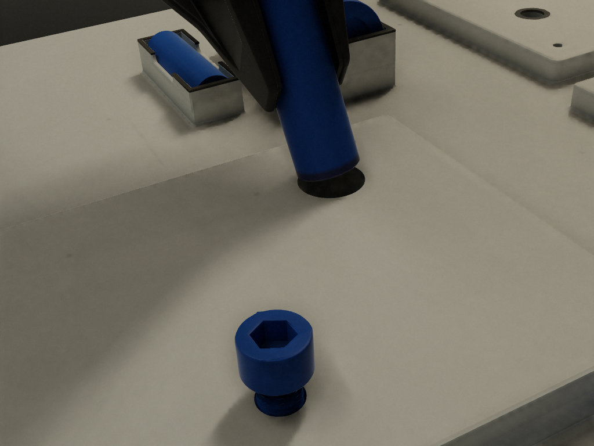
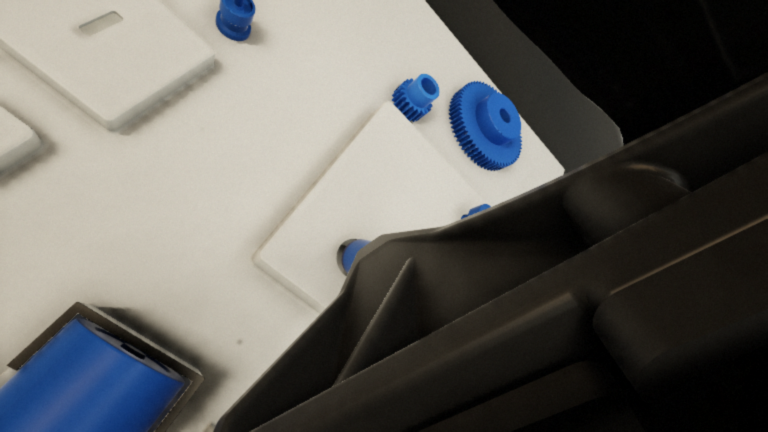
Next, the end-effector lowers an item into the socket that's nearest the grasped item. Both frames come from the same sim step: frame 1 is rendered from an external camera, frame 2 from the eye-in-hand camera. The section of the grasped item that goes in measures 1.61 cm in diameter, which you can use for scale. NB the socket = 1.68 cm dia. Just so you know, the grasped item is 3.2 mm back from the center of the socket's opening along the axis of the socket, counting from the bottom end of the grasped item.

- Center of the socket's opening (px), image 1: (331, 179)
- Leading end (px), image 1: (328, 168)
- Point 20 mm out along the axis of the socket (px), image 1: (328, 107)
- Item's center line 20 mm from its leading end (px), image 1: (306, 92)
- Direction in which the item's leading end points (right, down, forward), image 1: [0.28, 0.88, 0.38]
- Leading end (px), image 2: (359, 258)
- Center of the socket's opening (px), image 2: (355, 258)
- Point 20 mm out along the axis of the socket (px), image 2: (380, 250)
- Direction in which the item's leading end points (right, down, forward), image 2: [-0.47, -0.02, 0.88]
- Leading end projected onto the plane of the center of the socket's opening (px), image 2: (355, 259)
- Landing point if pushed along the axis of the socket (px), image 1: (329, 179)

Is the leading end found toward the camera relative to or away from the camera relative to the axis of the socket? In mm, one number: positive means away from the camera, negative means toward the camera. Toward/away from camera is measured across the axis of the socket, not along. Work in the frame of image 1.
0.0

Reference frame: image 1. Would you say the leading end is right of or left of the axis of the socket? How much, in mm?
0.4 mm left

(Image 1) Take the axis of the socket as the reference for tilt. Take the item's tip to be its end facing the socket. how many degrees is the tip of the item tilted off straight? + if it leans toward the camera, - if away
+10.7°

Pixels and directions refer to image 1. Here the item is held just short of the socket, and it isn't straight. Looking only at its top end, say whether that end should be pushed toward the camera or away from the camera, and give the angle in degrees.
Toward the camera, 10.7°

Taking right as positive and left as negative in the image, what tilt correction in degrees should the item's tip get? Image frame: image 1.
-13.0°

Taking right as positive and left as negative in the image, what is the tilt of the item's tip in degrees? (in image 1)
13.0°

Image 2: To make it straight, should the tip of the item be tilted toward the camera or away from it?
The tip should be tilted 8.6° toward the camera.

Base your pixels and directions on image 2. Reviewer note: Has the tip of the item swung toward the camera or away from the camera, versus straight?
The tip has swung 8.6° away from the camera.

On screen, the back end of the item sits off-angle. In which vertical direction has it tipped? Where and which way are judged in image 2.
Down

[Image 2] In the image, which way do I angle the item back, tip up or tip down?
Tip down
